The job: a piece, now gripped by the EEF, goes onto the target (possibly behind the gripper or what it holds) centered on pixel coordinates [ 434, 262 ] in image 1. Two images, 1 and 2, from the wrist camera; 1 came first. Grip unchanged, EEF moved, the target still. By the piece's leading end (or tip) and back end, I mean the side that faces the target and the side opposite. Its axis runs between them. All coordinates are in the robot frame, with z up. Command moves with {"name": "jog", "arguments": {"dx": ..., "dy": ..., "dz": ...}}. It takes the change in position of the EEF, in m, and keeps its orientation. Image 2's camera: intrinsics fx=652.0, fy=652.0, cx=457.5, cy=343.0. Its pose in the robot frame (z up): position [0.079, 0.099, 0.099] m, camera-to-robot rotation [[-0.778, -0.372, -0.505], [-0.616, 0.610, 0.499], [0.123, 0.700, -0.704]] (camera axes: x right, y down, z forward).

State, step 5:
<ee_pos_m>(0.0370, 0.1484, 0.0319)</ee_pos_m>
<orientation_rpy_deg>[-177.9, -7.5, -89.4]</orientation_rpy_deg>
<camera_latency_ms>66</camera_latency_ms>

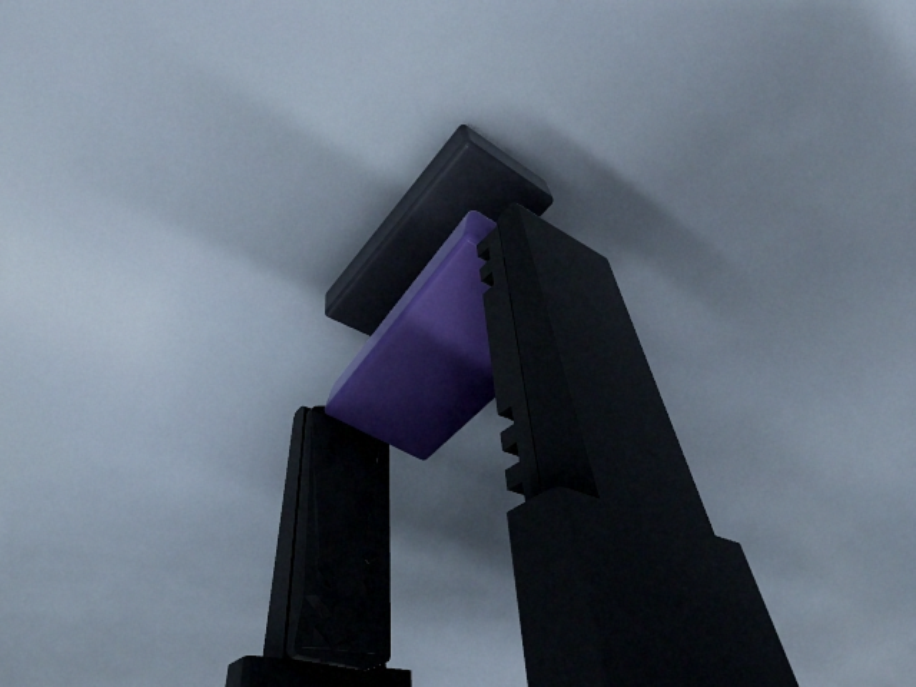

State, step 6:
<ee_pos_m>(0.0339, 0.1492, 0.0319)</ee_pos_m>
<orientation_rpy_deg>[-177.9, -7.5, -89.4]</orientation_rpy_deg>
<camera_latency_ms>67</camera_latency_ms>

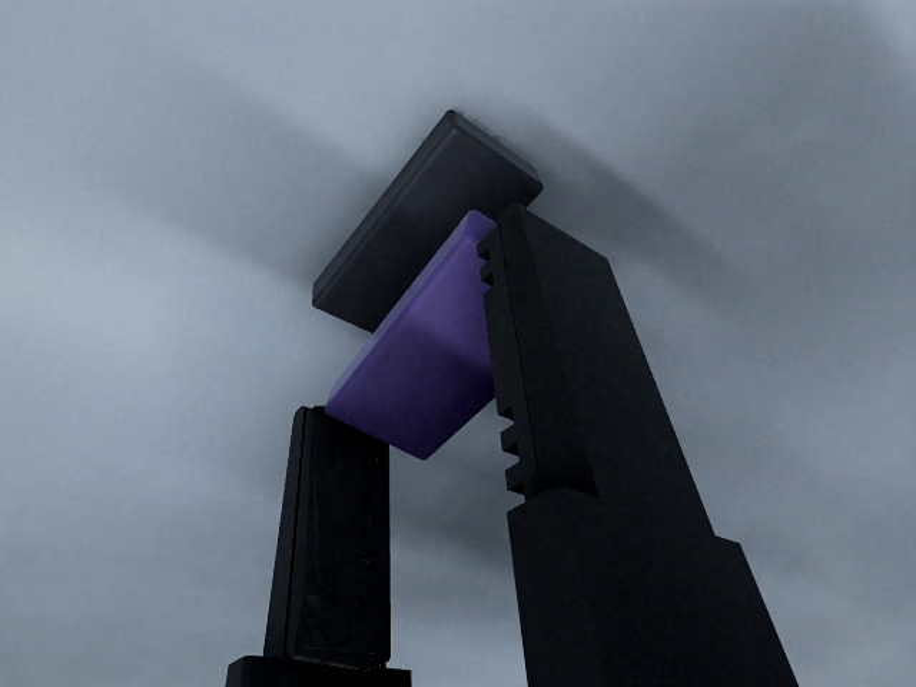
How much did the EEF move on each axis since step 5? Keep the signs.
(-0.0031, 0.0008, 0.0000)

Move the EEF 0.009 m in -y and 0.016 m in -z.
{"name": "jog", "arguments": {"dx": 0.0000, "dy": -0.0090, "dz": -0.0160}}
